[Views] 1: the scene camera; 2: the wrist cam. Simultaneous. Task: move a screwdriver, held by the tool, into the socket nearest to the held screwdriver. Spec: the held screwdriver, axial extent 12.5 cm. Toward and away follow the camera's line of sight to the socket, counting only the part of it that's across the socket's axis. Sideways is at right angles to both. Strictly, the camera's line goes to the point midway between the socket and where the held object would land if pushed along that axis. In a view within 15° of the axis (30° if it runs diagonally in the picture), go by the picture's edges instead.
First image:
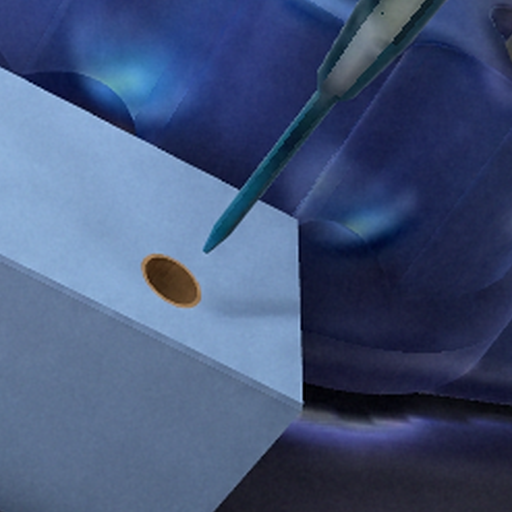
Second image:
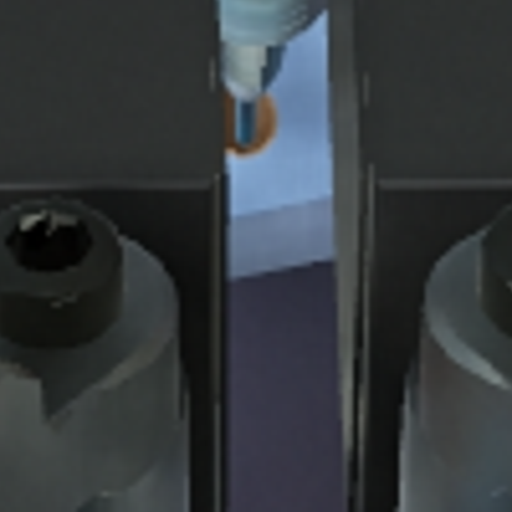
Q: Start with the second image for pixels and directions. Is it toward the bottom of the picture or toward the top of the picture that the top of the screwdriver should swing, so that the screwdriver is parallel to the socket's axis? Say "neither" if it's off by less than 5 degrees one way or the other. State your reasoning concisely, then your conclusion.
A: Bottom at [245, 142]
30 mm back along its center line: [247, 30]
If it were straight, that would be at [250, 39]
The difference has a component of 9.8 px toward the top of the picture
At about 13.42 px/mm, that's 9.8 / 13.42 = 0.7 mm
Its top leans asin(0.7 / 30) = 1° that way, so its bottom points toward the bottom of the picture
Answer: neither

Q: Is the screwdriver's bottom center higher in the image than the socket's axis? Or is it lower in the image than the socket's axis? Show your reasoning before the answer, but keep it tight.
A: Bottom at [245, 142], socket at [242, 118]
Gap along the axis ≈ 6.4 mm
Pushed straight in, it lands at [243, 161]
Its miss has a component of 43.2 px toward the bottom of the picture
Scale that way ≈ 11.77 px/mm
Offset = 43.2 / 11.77 = 3.7 mm
Answer: Lower

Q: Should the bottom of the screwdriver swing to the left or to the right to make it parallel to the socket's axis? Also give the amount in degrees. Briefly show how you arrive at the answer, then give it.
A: Bottom at [245, 142]
30 mm back along its center line: [247, 30]
If it were straight, that would be at [250, 39]
The difference has a component of 3.5 px to the left
At about 13.97 px/mm, that's 3.5 / 13.97 = 0.3 mm
Its top leans asin(0.3 / 30) = 1° that way, so its bottom points to the right
Answer: 1 degree left

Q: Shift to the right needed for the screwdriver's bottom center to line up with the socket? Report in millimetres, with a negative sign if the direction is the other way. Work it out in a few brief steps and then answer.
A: Bottom at [245, 142], socket at [242, 118]
Gap along the axis ≈ 6.4 mm
Pushed straight in, it lands at [243, 161]
Its miss has a component of 1.4 px to the right
Scale that way ≈ 12.14 px/mm
Offset = 1.4 / 12.14 = 0.1 mm
Answer: -0.1

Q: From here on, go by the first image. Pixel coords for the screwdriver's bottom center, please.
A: [205, 251]

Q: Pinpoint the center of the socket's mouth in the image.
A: [171, 280]

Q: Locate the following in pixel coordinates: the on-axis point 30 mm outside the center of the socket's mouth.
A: [377, 20]

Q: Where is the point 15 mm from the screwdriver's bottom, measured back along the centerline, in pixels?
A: [307, 118]

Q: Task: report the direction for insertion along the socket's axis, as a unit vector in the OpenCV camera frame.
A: [-0.46, 0.65, 0.61]

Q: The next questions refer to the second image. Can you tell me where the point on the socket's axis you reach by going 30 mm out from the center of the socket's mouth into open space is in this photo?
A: [247, 15]

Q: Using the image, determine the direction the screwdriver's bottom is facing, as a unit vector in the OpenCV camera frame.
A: [0.04, 0.31, 0.95]

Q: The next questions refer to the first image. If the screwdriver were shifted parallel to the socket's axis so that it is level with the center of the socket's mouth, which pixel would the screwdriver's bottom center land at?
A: [164, 303]
